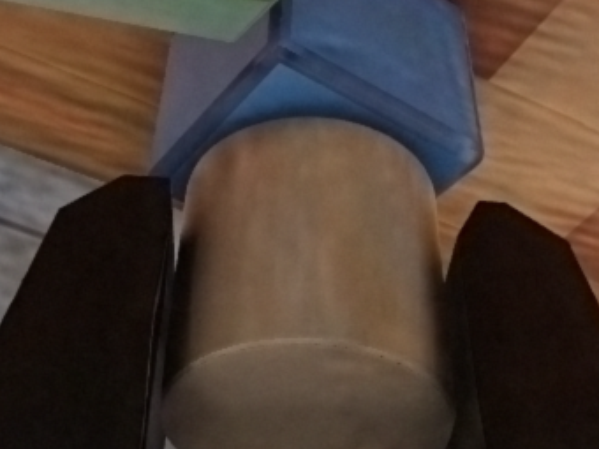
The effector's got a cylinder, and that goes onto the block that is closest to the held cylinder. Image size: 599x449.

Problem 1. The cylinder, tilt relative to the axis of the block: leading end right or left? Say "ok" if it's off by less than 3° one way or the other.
ok
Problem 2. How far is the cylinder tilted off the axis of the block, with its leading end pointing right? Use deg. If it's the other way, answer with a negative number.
0
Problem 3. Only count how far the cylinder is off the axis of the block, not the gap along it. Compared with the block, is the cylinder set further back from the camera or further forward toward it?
Further back
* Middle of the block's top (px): (311, 175)
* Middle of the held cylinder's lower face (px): (310, 201)
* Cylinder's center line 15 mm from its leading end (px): (307, 308)
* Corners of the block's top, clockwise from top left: (272, 45), (490, 159), (342, 281), (142, 191)
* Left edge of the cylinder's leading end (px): (186, 197)
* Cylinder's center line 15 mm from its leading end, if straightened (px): (307, 307)
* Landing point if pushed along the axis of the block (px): (310, 188)
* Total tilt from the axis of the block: 0°
